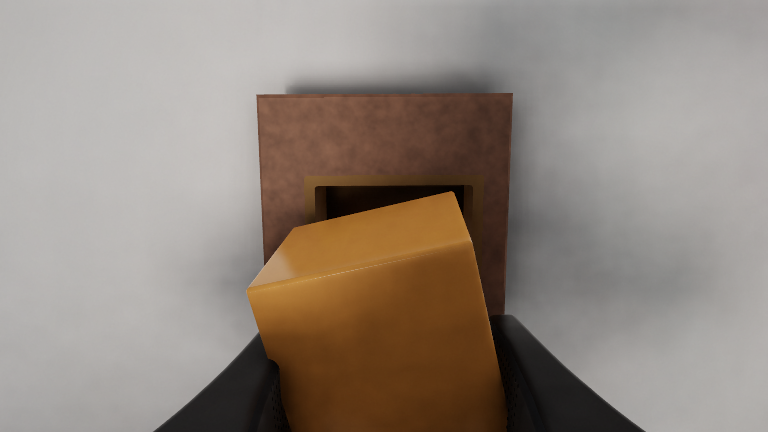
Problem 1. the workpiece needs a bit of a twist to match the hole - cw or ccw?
cw
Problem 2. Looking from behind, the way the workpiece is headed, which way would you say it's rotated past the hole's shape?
Counterclockwise.
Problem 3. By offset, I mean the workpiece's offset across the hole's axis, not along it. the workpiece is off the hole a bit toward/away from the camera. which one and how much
away, 3 mm
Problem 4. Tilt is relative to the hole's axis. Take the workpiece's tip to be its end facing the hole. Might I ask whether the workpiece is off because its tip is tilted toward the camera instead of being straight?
Yes
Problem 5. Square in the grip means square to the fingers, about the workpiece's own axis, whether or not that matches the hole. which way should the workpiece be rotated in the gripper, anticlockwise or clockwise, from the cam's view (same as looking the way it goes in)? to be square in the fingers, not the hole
clockwise
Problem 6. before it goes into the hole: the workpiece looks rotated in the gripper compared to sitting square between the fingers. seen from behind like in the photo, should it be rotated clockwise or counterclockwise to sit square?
clockwise
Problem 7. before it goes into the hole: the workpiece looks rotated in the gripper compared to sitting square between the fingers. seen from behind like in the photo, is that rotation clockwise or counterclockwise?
counterclockwise
